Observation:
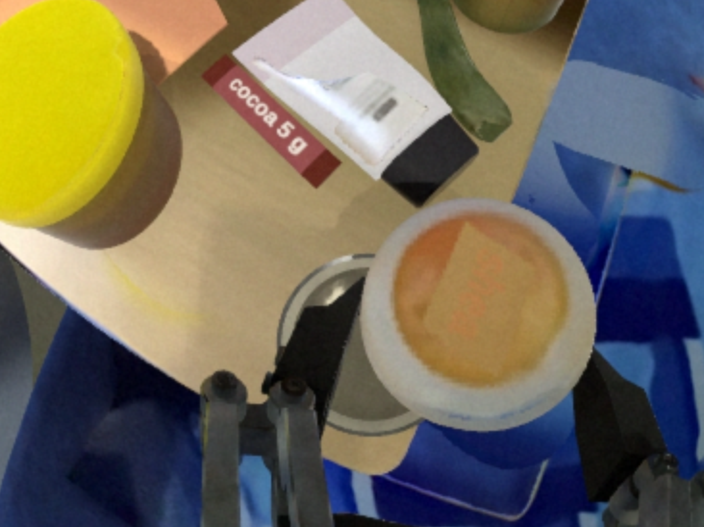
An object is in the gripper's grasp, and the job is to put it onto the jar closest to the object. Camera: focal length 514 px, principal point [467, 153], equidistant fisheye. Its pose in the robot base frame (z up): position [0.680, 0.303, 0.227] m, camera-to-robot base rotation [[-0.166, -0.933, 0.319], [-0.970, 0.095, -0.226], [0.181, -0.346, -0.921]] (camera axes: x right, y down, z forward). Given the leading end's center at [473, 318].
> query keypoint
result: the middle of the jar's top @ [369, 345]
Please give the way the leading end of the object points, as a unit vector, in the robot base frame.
[-0.12, 0.07, -0.99]
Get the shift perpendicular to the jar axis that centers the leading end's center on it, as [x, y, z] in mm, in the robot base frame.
[-3.9, 32.6, 0.0]
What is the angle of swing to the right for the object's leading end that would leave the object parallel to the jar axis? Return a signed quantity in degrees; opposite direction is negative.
3
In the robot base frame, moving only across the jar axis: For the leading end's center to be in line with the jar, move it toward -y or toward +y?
+y
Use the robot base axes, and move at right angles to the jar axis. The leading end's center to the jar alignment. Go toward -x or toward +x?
-x
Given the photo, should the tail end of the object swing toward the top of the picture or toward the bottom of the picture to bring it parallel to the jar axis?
Down
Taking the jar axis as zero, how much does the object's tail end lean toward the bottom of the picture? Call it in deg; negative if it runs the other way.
-7
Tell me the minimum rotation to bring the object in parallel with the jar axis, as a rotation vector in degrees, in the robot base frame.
[-4, -7, 0]
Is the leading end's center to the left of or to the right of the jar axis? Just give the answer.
Right
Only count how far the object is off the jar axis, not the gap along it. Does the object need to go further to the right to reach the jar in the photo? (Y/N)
N
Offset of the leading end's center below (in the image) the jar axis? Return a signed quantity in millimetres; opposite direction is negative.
-9
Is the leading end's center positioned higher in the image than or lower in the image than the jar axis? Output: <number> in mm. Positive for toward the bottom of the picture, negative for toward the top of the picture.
-9
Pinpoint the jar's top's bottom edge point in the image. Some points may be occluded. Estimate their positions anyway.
[368, 437]
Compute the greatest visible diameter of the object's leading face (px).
219 px
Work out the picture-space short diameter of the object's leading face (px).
210 px
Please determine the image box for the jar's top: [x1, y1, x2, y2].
[277, 254, 462, 435]
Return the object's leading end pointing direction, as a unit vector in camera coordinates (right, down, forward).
[-0.22, 0.46, 0.86]
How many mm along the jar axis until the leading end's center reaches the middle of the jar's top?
Hard to tell when looking along the axis: probably 4 to 23 mm. A look from the side would settle it.
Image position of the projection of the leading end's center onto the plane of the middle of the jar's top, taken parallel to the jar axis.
[465, 319]
